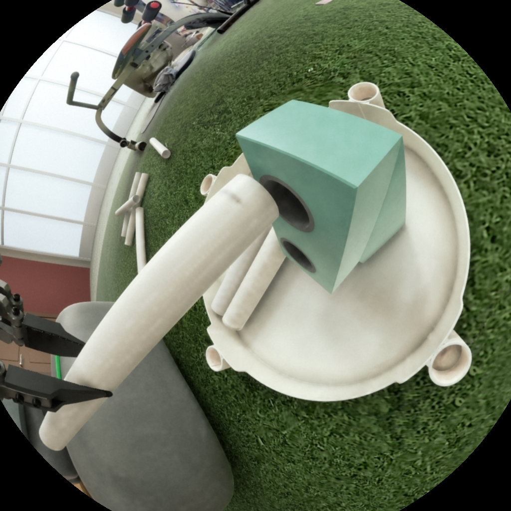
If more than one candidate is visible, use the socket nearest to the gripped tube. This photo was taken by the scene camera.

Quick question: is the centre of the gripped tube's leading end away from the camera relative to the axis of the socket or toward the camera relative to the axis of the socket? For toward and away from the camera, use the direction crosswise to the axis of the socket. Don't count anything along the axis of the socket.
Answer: away

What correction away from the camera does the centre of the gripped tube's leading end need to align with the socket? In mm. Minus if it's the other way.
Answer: -5.5

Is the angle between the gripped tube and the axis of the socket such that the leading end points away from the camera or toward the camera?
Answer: away

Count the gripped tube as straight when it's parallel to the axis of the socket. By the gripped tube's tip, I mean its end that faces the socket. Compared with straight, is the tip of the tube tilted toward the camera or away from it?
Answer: The tip is tilted 3° away from the camera.

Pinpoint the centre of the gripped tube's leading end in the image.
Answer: (257, 196)

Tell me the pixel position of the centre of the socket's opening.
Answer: (285, 204)

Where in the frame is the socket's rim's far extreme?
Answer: (277, 210)

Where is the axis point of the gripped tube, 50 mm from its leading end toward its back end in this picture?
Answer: (184, 268)

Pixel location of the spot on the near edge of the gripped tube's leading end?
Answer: (264, 187)

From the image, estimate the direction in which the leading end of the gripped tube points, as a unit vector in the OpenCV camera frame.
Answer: [0.68, -0.71, 0.15]

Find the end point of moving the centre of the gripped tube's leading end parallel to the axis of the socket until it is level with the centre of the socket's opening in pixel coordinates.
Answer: (265, 189)

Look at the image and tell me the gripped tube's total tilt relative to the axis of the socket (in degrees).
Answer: 3 degrees
